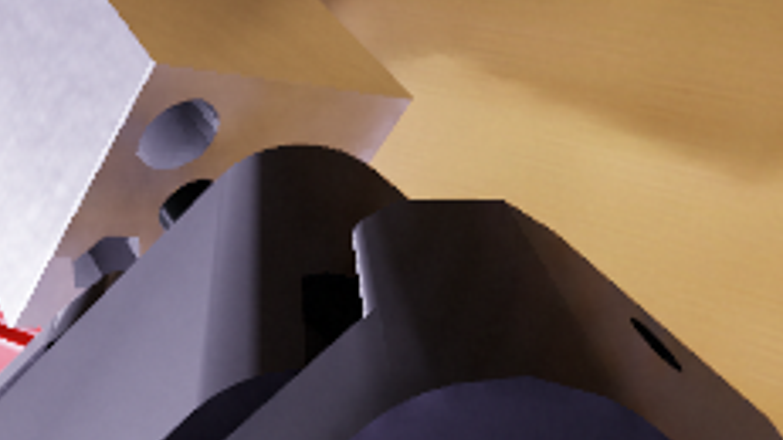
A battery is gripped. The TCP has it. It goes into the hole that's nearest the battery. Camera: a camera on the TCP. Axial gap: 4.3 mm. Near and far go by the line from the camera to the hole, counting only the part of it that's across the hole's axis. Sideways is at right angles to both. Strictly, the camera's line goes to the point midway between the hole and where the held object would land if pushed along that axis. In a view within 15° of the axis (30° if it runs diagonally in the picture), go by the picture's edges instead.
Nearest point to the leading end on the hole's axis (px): [193, 155]
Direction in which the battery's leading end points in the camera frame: [-0.47, -0.65, 0.60]

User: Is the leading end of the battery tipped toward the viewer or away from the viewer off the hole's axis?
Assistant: Toward

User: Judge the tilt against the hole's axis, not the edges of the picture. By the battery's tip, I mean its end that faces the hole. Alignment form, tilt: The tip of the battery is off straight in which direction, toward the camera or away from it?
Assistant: The tip is off straight by 7° toward the camera.
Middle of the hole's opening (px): [179, 136]
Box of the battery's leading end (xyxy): [153, 171, 212, 218]
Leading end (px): [183, 195]
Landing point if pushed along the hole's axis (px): [170, 175]

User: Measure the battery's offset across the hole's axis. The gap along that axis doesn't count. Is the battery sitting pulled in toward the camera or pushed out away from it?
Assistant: Pushed out away from the camera, 6.5 mm.

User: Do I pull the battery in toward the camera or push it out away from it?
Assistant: Pull it in toward the camera, 6.5 mm.
